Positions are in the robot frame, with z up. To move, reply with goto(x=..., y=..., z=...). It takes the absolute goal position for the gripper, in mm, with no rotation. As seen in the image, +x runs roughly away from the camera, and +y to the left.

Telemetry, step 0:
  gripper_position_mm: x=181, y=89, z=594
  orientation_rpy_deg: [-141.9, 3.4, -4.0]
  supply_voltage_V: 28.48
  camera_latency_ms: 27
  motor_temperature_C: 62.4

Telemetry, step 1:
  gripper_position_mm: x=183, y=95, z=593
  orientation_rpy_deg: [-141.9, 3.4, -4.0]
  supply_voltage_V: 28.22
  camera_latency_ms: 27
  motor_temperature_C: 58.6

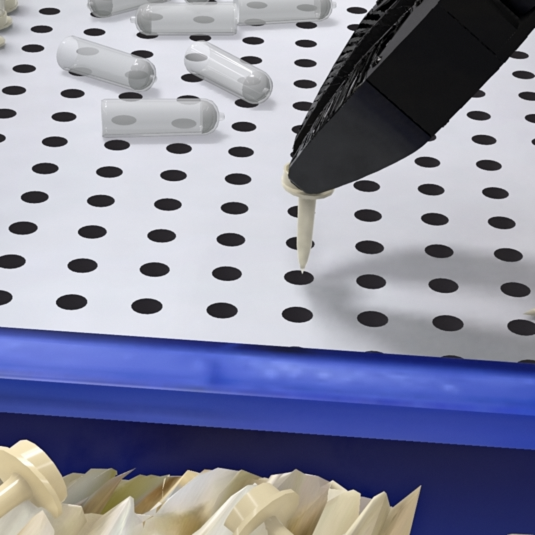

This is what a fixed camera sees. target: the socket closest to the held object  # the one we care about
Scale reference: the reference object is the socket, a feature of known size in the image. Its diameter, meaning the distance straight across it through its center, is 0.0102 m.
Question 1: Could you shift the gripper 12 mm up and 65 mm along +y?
goto(x=183, y=160, z=605)
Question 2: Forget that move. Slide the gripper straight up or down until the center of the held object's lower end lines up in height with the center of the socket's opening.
goto(x=183, y=95, z=590)
